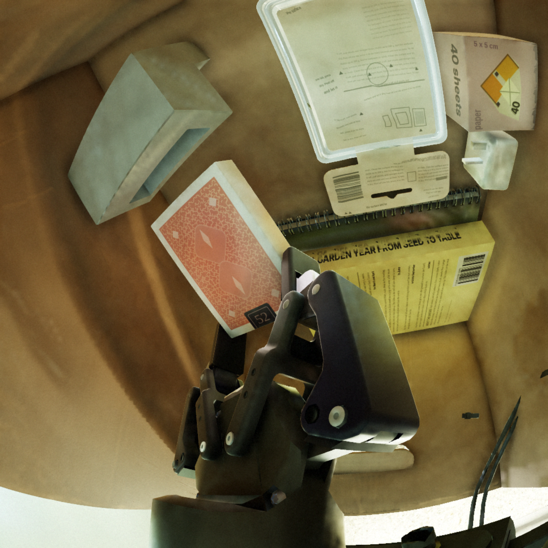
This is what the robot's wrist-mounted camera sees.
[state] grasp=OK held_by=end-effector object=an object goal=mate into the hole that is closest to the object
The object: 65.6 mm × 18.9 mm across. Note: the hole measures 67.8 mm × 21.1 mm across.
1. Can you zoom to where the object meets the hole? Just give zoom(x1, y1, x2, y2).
zoom(0, 50, 310, 360)
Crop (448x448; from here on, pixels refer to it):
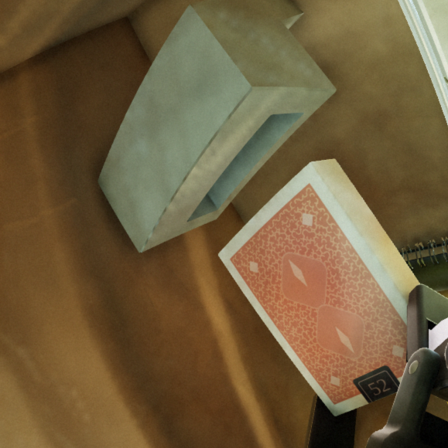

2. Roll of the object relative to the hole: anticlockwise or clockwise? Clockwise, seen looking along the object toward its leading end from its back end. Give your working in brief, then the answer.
Across its leading end, its midline runs from (229, 248) to (323, 159)
Matched to the hole, that would run from (232, 247) to (321, 159)
So it's rolled about 3° clockwise
Final answer: Clockwise

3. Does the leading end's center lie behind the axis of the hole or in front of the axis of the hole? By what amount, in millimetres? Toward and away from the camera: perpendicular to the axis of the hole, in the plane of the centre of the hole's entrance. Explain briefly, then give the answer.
Leading end at (270, 207), hole at (238, 169)
Gap along the axis ≈ 20.1 mm
Pushed straight in, it lands at (244, 171)
Its miss has a component of 5.0 px away from the viewer
Scale that way ≈ 0.74 px/mm
Offset = 5.0 / 0.74 = 6.8 mm
Final answer: 6.8 mm behind

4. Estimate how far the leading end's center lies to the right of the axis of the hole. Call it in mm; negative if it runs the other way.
+1.6

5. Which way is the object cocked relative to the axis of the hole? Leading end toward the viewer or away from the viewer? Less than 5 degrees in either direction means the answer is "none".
none

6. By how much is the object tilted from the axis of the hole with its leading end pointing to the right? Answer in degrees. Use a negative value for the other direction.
+1

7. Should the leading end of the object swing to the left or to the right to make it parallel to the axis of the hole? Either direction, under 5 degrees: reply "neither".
neither

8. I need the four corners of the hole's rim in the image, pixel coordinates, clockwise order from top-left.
(271, 114), (305, 112), (217, 209), (185, 222)

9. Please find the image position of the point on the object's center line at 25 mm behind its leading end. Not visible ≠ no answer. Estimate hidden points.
(303, 256)

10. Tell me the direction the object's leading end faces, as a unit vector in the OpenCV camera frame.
[-0.55, -0.81, -0.19]

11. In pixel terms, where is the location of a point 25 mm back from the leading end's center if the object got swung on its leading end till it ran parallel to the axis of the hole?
(304, 255)
